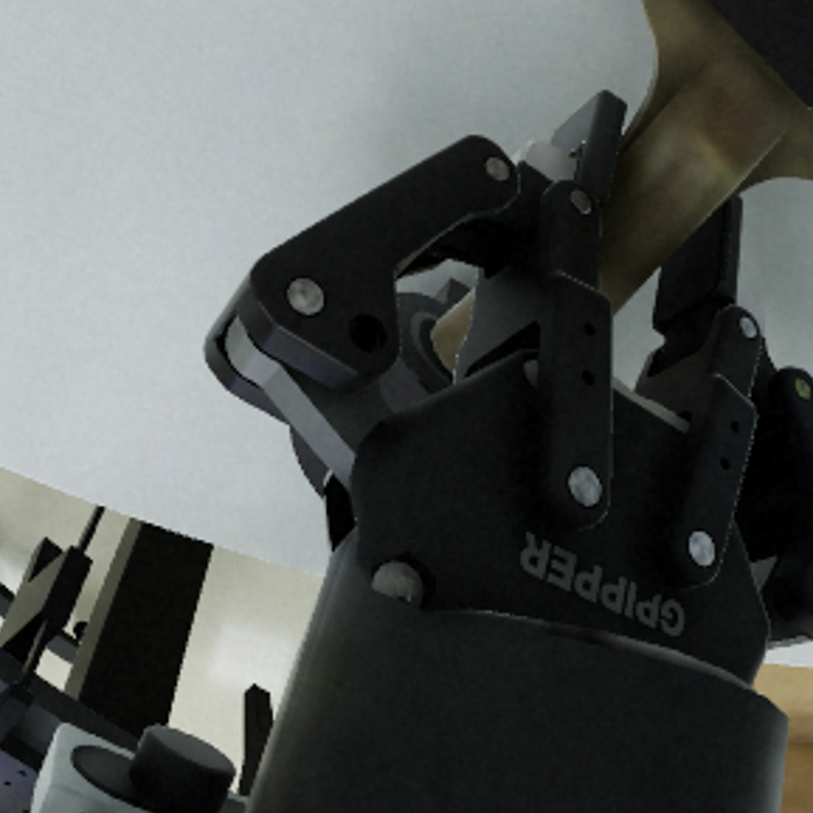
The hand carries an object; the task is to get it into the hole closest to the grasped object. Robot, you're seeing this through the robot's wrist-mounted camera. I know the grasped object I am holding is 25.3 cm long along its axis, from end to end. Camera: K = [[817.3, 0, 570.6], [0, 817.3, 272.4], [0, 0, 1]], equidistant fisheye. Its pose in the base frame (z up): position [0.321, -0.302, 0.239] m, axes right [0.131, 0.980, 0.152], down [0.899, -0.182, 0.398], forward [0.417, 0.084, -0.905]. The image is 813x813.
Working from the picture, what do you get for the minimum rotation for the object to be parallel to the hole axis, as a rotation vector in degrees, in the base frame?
[-3, -2, -2]
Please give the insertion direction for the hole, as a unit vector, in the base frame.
[0.64, -0.77, 0.00]
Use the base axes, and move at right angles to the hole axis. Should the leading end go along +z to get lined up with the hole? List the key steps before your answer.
Move right ≈ -1.5 mm, along [0.71, 0.59, 0.38]
Move farther from the camera ≈ 7.6 mm, along [0.29, 0.24, -0.92]
z: -1.5 × 0.38 + 7.6 × -0.92 = -7.6 mm
Answer: no
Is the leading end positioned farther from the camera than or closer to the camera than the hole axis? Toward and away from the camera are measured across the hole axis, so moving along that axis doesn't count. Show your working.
Leading end at (480, 372), hole at (474, 369)
Gap along the axis ≈ 3.6 mm
Pushed straight in, it lands at (471, 381)
Its miss has a component of 10.8 px closer to the camera
Scale that way ≈ 1.42 px/mm
Offset = 10.8 / 1.42 = 7.6 mm
Answer: closer
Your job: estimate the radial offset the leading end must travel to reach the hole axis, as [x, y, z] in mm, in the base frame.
[1.2, 1.0, -7.6]
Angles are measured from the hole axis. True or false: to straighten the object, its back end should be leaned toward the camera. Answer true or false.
false
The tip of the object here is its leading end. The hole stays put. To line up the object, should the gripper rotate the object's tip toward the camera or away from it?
Rotate the tip 4° toward the camera.
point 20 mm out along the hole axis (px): (525, 316)
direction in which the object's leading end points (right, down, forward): [-0.66, 0.71, 0.26]
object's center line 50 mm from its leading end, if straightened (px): (617, 227)
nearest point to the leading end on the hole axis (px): (483, 360)
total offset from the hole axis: 7.7 mm
